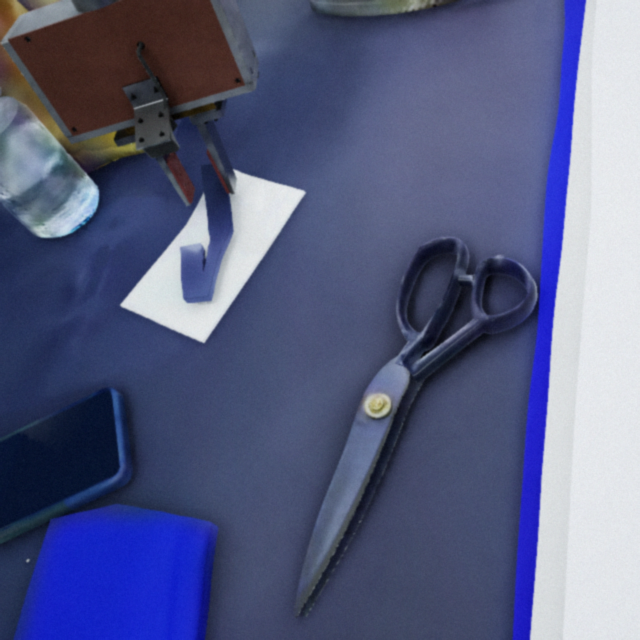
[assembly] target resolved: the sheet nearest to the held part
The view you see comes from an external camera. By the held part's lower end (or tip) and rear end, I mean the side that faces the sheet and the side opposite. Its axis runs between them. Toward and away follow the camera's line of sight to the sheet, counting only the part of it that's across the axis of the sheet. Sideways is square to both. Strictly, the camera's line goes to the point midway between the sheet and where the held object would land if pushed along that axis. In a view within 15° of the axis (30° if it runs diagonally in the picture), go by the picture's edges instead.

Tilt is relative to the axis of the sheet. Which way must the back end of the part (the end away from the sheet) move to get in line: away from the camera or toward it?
Away from the camera
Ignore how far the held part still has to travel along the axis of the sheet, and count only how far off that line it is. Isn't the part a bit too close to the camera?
No
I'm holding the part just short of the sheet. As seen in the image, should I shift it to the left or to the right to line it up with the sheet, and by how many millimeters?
To the left, 5 mm
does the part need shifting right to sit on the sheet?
no
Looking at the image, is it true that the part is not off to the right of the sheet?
No
